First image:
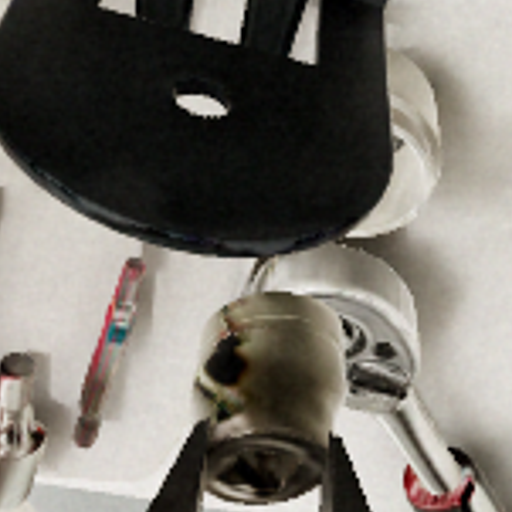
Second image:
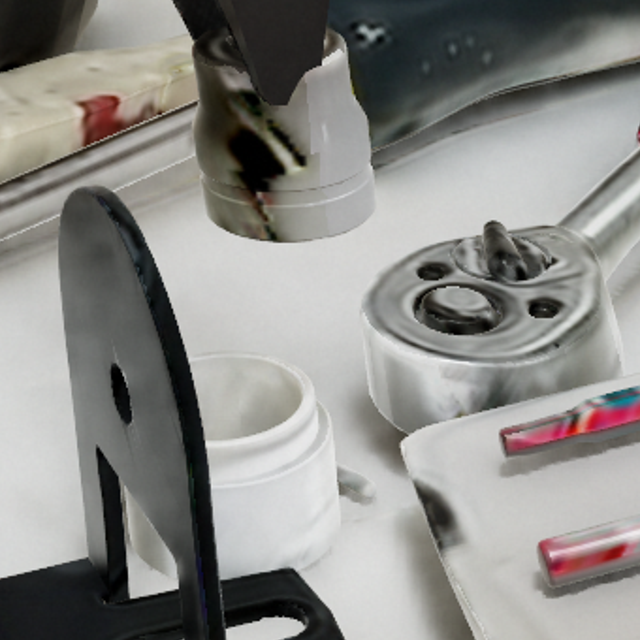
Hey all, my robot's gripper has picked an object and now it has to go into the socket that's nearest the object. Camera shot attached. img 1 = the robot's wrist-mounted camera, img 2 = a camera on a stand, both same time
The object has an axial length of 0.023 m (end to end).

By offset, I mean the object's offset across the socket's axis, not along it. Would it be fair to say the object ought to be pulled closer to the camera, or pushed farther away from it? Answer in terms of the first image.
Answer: pulled

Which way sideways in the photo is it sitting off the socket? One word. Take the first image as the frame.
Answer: left

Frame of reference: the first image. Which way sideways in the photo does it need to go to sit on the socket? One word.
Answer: right

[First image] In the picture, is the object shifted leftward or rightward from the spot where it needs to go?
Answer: It's shifted leftward.
